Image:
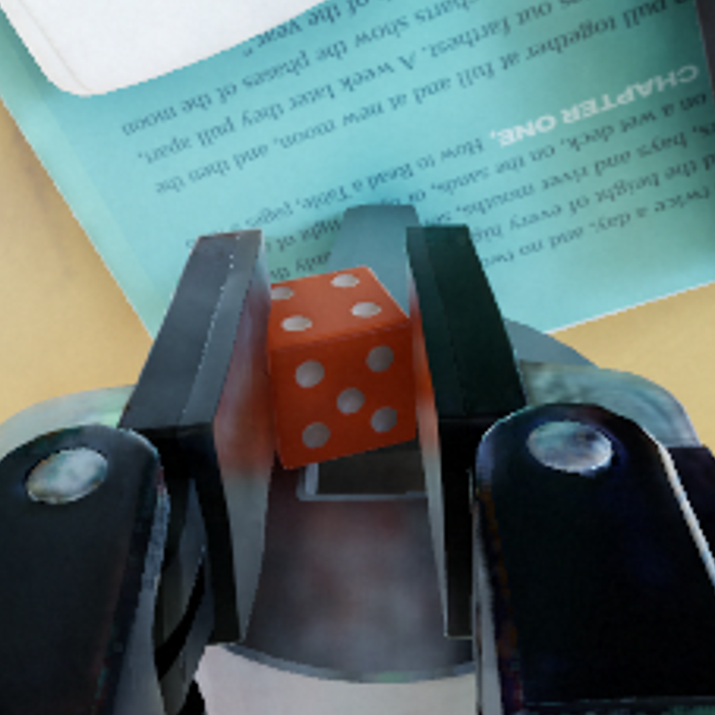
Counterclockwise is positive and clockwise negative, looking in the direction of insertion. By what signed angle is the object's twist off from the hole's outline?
+19°
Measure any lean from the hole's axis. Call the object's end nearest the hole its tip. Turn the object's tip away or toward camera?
away
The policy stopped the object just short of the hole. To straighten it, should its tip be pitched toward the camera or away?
Its tip should be pitched away from the camera.
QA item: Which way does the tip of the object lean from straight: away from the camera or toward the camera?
The tip leans 5° toward the camera.
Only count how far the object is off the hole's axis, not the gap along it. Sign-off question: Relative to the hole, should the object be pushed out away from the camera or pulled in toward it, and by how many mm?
In toward the camera, 2.8 mm
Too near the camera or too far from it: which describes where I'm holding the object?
Too far from it.
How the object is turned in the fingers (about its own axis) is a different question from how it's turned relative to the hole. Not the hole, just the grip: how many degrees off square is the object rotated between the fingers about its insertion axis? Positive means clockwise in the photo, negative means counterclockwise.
-17°
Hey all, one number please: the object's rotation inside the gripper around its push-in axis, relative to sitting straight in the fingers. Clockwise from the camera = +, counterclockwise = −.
-17°
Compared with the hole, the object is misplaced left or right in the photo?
Left
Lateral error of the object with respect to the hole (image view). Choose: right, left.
Left
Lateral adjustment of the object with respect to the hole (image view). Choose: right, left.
Right
